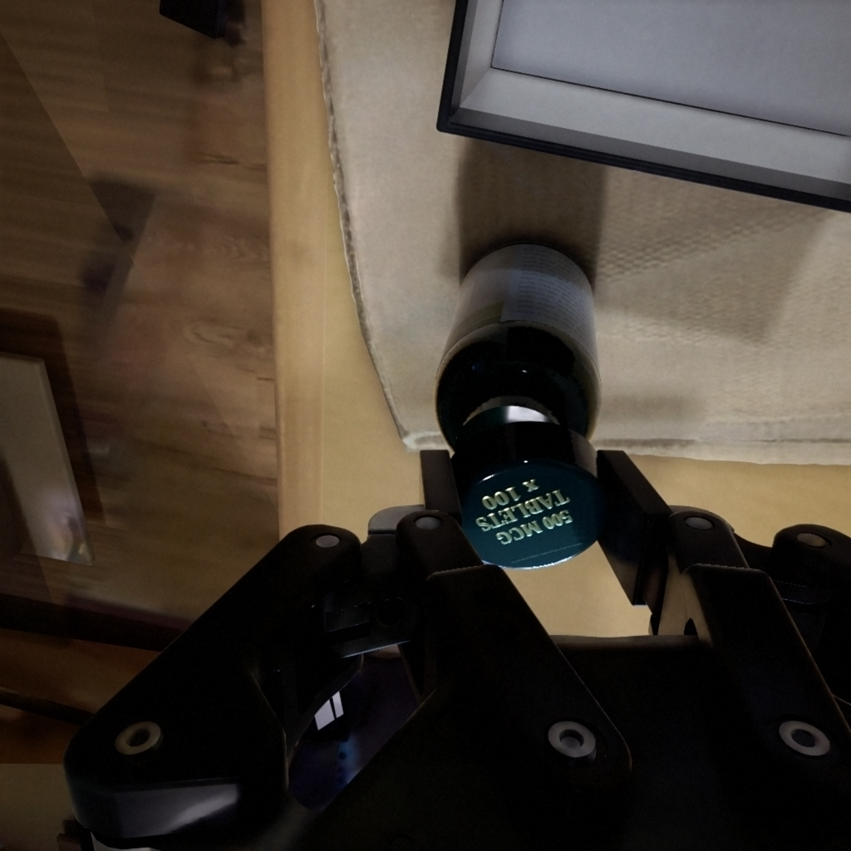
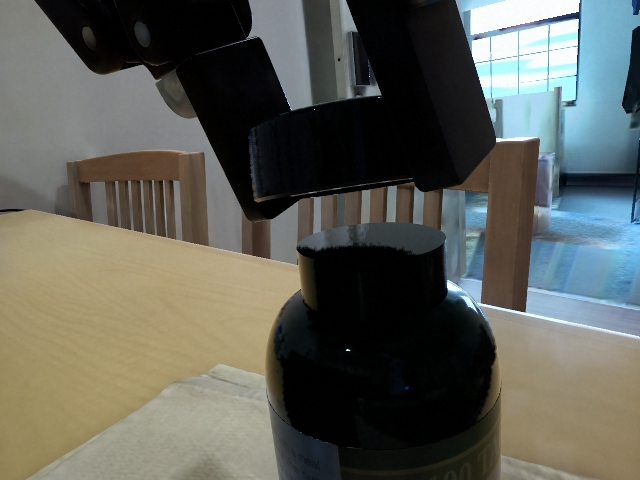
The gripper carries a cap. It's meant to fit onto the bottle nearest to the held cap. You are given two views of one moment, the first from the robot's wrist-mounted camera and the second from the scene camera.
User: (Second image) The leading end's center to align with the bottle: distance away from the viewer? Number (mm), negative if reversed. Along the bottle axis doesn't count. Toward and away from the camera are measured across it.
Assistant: -2

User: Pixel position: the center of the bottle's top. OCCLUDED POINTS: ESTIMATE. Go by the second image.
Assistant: (369, 239)

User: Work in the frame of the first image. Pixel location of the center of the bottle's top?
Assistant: (511, 454)

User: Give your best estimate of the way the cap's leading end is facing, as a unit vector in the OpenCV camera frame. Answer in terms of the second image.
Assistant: [0.14, 0.99, 0.07]

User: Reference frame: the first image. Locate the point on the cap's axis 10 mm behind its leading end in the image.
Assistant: (526, 508)

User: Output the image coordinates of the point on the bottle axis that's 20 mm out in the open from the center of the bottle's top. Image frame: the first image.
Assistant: (507, 502)

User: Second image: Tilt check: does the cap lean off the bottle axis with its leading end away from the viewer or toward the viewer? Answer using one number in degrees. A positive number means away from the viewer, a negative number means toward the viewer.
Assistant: -10.4

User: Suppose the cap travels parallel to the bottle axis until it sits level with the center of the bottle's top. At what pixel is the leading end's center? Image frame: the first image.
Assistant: (523, 455)

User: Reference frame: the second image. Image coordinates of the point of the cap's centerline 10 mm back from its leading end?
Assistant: (345, 140)

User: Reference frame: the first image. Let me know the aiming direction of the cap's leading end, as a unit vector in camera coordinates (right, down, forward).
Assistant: [0.01, -0.65, 0.76]

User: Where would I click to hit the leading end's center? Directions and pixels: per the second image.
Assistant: (351, 189)

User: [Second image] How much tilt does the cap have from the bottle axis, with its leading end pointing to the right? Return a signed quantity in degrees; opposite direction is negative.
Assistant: +3.2

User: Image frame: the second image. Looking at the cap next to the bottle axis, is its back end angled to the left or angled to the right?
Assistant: Left

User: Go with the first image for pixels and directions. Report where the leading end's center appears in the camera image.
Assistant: (522, 478)

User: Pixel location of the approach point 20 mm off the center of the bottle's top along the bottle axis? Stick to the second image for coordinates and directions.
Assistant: (362, 140)

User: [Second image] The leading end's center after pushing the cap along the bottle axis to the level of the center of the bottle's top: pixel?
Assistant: (355, 238)

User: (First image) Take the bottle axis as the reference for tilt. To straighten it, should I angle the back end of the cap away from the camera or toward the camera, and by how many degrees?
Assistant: Toward the camera, 7.0 degrees

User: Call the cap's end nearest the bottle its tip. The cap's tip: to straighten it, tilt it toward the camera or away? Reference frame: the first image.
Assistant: Away, by 7.0°.
